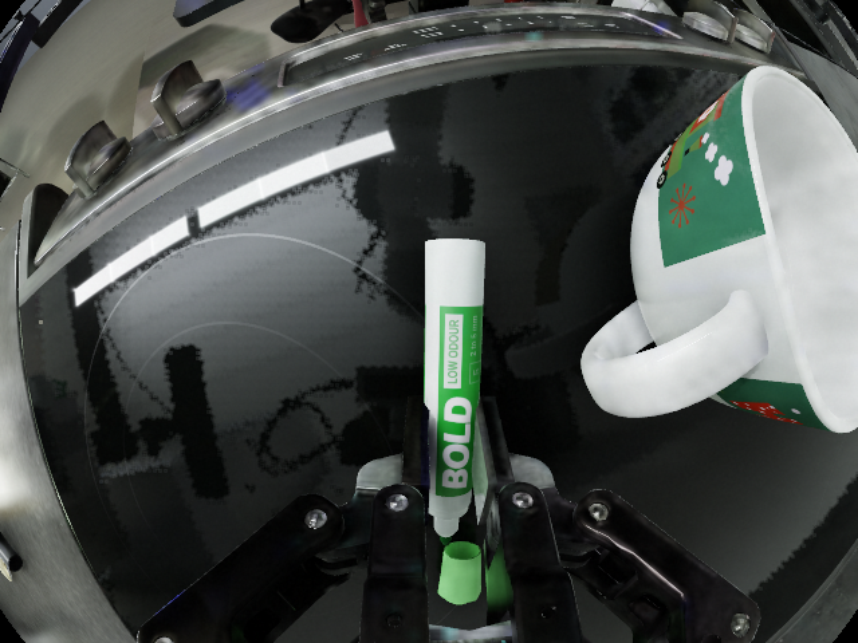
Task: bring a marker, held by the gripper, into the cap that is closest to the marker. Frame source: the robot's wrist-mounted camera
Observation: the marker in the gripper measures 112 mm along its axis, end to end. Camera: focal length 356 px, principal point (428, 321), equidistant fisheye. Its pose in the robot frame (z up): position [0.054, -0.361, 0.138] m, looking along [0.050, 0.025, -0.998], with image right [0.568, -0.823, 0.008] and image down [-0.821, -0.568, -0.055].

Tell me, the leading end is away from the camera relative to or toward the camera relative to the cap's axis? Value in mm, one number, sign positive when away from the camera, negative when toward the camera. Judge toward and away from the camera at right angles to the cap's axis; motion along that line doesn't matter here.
-4.2
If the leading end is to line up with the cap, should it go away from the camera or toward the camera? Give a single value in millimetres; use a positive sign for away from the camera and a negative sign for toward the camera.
4.2
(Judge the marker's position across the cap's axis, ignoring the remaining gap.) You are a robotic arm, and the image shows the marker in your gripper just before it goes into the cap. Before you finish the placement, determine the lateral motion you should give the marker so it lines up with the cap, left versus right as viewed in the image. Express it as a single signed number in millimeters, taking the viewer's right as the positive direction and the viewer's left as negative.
+7.0 mm
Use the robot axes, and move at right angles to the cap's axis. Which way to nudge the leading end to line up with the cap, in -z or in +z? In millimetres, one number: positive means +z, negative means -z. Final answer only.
-3.5
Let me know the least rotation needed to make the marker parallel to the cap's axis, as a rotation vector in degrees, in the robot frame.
[-5, 8, 0]
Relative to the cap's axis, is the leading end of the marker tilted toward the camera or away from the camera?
Away
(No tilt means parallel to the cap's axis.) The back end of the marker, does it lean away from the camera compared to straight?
No
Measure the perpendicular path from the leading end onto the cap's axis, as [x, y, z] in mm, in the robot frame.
[4.1, -6.1, -3.5]
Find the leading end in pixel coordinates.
(445, 544)
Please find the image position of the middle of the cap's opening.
(462, 550)
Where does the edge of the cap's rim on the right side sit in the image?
(479, 550)
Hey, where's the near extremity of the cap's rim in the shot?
(462, 559)
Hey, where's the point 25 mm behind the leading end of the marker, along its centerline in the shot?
(447, 494)
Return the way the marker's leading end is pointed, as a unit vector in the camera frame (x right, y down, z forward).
[-0.02, 0.99, 0.11]
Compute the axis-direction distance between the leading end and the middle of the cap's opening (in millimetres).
5.5 mm
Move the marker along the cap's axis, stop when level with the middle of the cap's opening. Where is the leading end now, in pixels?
(444, 555)
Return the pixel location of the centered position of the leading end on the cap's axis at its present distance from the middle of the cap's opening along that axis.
(463, 539)
